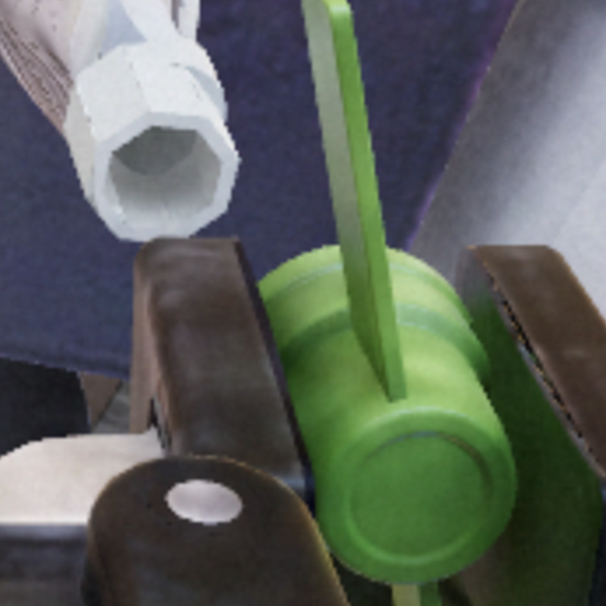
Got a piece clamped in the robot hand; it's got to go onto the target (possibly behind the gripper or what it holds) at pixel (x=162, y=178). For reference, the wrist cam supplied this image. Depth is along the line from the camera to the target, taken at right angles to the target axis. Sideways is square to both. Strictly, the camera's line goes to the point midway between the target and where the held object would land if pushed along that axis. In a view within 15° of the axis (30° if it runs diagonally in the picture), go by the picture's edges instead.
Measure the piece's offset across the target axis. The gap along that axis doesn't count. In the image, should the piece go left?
Yes
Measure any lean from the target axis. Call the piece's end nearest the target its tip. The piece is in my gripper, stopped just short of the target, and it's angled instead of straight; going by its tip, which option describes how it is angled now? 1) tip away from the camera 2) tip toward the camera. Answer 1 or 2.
1
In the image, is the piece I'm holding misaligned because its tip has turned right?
No
